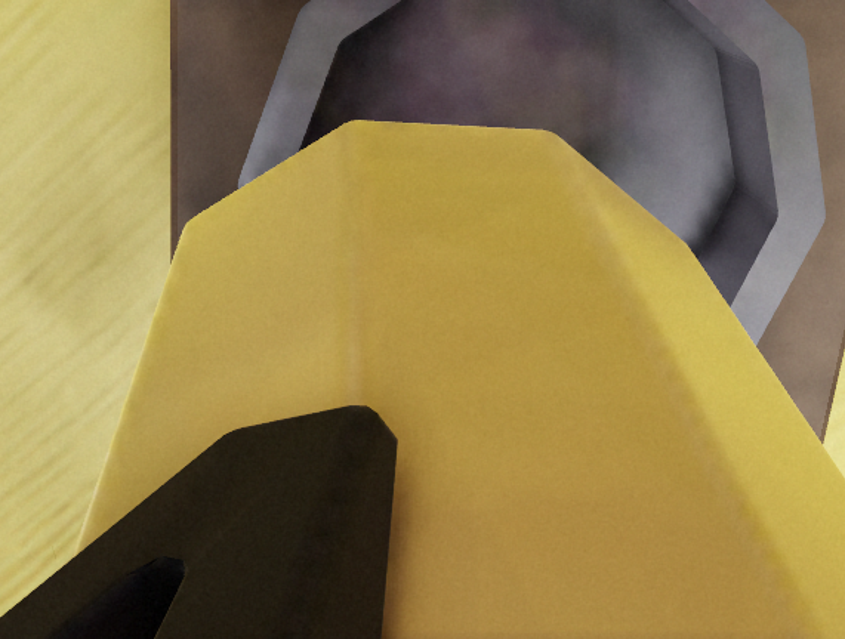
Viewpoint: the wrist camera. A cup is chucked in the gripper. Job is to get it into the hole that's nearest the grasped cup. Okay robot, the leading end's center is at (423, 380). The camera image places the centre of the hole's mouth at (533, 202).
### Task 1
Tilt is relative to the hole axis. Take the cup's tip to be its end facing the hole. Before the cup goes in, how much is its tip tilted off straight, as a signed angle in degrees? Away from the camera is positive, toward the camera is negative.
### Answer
-9°
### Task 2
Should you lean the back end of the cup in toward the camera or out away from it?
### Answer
toward
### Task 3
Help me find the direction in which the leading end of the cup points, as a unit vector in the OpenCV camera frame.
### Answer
[-0.02, -0.49, 0.87]
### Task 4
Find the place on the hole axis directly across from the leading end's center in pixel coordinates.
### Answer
(569, 263)
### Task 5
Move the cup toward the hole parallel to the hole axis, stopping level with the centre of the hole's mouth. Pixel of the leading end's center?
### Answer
(412, 300)
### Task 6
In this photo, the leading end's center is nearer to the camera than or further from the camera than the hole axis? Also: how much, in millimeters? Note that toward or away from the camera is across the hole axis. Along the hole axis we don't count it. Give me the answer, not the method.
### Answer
10 mm further
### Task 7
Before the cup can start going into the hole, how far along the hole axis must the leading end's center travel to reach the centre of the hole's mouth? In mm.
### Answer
35 mm
